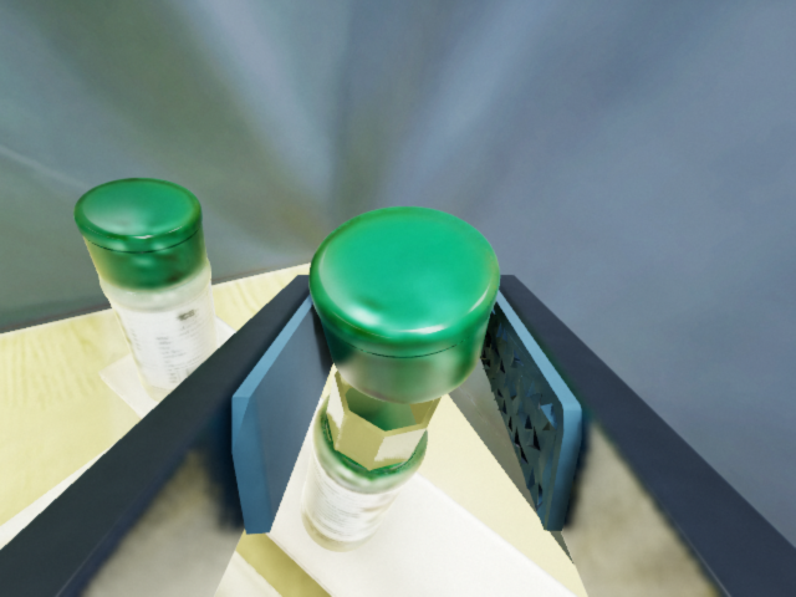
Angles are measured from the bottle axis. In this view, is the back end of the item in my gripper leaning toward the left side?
Yes

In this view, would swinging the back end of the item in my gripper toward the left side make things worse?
Yes

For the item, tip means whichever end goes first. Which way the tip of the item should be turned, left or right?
It should be turned to the left.

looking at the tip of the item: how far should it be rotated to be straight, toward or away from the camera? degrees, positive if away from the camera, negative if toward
-8.6°

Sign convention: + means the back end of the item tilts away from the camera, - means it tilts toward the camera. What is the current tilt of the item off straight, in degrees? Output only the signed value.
-8.6

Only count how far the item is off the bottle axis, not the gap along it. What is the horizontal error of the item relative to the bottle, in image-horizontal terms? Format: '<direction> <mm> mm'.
left 0.6 mm
